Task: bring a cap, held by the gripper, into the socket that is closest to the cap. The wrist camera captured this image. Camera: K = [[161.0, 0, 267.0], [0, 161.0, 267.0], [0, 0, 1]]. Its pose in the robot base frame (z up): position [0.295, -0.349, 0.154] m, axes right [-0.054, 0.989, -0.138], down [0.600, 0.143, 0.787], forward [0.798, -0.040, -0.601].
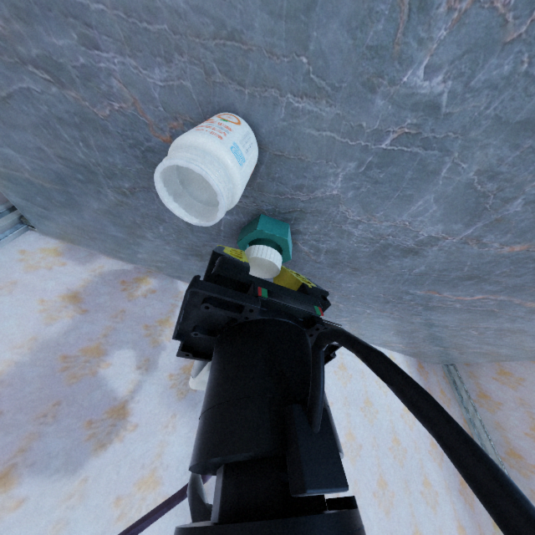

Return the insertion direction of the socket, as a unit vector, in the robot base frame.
[0.00, 0.00, -1.00]
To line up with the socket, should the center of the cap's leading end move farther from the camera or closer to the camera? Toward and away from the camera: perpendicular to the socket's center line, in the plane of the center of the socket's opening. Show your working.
Leading end at (263, 257), socket at (264, 251)
Gap along the axis ≈ 15.1 mm
Pushed straight in, it lands at (265, 247)
Its miss has a component of 4.1 px closer to the camera
Scale that way ≈ 0.59 px/mm
Offset = 4.1 / 0.59 = 6.9 mm
Final answer: Farther
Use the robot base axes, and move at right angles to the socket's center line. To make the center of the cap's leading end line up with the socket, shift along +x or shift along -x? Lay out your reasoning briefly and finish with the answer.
Move right ≈ 0.2 mm, along [0.10, 1.00, 0.00]
Move farther from the camera ≈ 6.9 mm, along [1.00, -0.10, 0.00]
x: 0.2 × 0.1 + 6.9 × 1.0 = 6.9 mm
Final answer: +x
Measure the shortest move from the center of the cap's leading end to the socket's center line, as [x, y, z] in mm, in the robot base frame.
[6.9, -0.5, 0.0]
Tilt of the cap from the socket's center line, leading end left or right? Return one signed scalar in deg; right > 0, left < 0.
2
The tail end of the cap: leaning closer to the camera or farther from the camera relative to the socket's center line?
Farther
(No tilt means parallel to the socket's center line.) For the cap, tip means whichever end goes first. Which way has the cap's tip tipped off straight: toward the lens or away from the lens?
Toward the lens, by 5°.
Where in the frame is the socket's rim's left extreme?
(246, 247)
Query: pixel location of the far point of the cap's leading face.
(261, 267)
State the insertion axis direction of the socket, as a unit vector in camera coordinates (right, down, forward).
[0.14, -0.79, 0.60]
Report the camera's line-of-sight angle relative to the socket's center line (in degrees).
48 degrees
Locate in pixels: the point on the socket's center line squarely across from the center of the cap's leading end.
(262, 261)
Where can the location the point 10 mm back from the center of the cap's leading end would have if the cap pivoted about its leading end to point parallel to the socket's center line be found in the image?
(261, 264)
